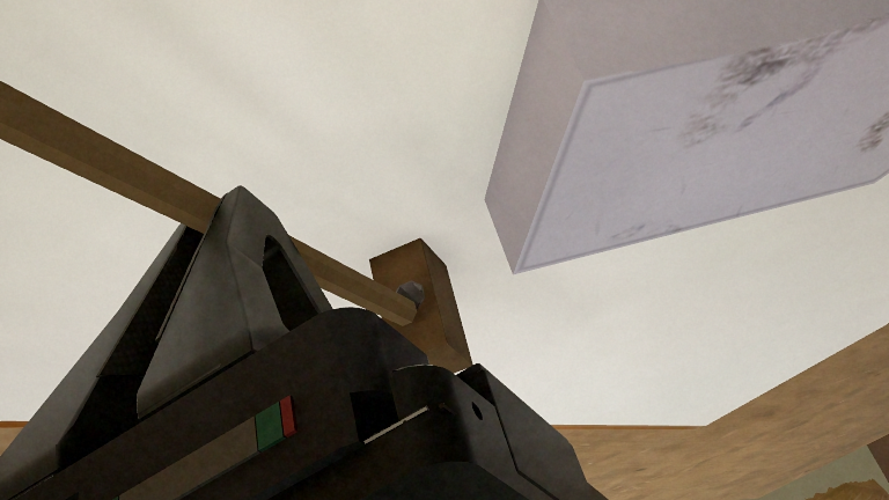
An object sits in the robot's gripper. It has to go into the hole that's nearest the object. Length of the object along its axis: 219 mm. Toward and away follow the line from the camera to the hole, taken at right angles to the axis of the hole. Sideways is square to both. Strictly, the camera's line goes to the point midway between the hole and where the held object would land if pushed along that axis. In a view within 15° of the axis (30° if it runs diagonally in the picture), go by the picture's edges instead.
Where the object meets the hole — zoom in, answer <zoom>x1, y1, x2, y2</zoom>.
<zoom>350, 240, 470, 360</zoom>
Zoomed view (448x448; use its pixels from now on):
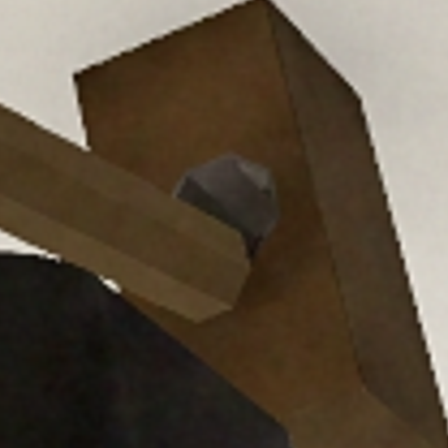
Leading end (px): (203, 269)
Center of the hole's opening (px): (220, 214)
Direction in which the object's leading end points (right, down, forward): [0.42, 0.30, 0.86]
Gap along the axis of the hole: 0.62 cm
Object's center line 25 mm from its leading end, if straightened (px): (73, 159)
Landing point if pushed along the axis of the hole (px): (232, 294)

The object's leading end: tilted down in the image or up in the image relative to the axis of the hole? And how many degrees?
Up, 6.9 deg

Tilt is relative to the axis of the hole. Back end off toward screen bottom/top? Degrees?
Toward screen bottom, 6.9°

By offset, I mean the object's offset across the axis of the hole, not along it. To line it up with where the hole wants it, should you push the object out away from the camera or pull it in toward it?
Push out

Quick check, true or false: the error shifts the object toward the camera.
True

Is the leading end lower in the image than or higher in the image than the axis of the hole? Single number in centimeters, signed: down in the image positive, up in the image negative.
0.46

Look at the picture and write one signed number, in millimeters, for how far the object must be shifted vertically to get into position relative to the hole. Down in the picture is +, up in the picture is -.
-4.6 mm
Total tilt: 7.3 deg
